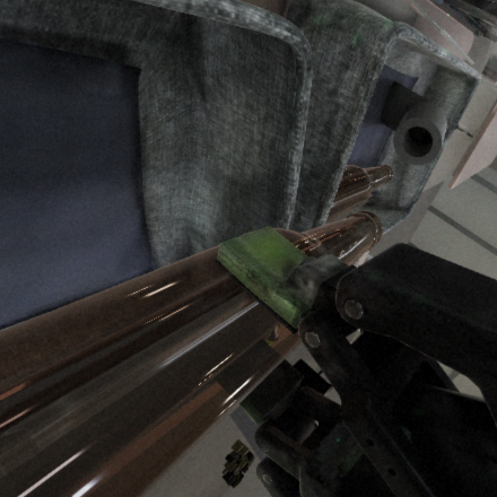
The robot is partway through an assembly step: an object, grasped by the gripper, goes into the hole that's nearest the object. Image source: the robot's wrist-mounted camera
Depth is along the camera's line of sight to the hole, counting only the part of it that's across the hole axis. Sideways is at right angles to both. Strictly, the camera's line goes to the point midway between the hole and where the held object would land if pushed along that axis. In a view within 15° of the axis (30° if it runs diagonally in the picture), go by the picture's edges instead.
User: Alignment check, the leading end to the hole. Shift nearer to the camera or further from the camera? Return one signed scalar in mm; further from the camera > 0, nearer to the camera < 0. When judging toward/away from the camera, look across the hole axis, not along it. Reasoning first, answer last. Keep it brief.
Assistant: Leading end at [367, 227], hole at [417, 142]
Gap along the axis ≈ 156.9 mm
Pushed straight in, it lands at [407, 143]
Its miss has a component of 5.6 px further from the camera
Scale that way ≈ 0.92 px/mm
Offset = 5.6 / 0.92 = 6.1 mm
=> -6.1

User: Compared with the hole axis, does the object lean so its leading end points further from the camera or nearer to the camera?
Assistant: further

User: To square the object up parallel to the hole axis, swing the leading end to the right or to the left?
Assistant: left

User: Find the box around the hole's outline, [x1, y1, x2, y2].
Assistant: [402, 126, 432, 157]

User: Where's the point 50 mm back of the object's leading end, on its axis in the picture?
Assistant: [328, 252]

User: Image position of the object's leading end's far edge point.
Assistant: [359, 241]

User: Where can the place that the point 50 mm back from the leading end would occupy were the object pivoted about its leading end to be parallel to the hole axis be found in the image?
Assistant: [343, 276]
